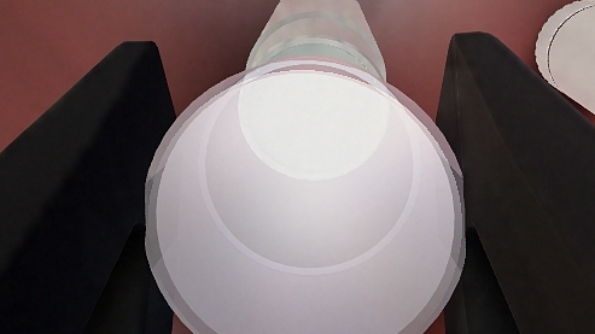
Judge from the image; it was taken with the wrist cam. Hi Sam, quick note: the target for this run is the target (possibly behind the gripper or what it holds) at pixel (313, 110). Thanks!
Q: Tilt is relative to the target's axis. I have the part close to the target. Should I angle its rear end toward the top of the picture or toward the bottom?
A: Bottom
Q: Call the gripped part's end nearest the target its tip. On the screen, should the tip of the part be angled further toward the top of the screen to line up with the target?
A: Yes
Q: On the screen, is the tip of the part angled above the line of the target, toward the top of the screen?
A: No
